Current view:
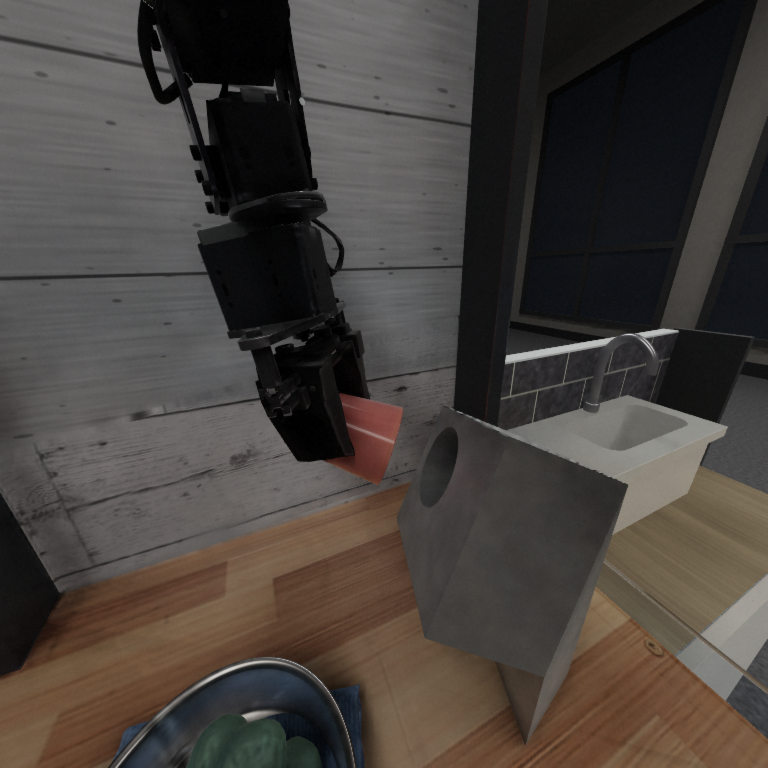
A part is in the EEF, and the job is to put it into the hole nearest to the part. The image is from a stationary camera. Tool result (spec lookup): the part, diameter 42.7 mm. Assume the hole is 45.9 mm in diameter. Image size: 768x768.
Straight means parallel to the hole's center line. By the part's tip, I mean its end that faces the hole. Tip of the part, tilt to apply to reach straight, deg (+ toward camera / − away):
-6°

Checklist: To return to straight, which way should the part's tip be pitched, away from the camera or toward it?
The tip should be pitched 6° away from the camera.

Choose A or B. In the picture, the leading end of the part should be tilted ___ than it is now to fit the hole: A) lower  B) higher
A

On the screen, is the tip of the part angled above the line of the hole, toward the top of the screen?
Yes

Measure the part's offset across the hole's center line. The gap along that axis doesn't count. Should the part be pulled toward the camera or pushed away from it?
pushed

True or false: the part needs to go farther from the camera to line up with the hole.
True

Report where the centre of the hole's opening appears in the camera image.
(437, 465)

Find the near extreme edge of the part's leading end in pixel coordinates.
(394, 446)

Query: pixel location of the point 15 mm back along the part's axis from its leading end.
(364, 436)

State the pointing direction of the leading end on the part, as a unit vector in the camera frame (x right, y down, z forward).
[0.95, 0.32, 0.00]

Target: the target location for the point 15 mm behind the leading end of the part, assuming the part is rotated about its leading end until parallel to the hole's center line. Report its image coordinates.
(364, 435)

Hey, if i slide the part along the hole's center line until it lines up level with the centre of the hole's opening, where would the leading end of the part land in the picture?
(440, 464)
